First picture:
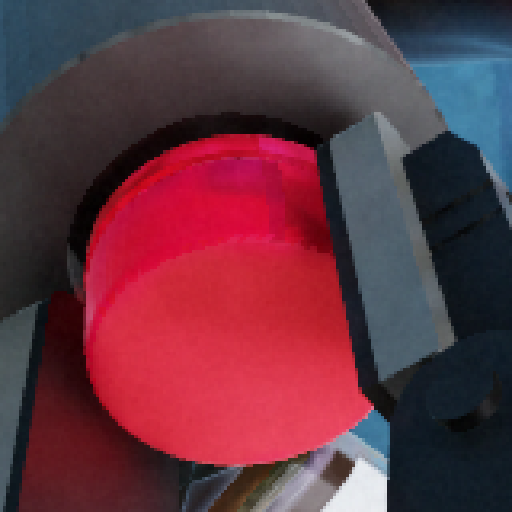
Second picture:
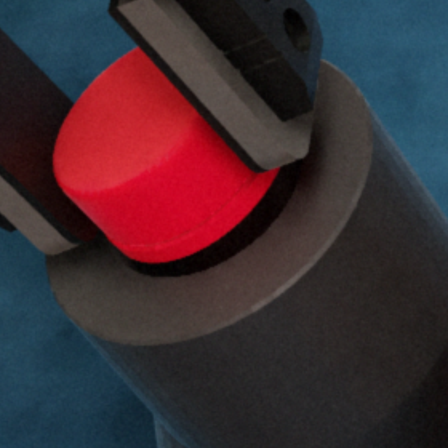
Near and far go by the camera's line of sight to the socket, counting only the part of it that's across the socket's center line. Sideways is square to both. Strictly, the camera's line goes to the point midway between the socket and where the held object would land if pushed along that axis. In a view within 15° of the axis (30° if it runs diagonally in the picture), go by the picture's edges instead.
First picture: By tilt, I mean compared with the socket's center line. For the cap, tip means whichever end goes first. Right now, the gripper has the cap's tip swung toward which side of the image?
Right
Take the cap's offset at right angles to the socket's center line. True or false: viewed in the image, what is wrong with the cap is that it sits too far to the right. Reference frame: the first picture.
True
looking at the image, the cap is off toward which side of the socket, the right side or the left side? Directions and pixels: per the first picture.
the right side
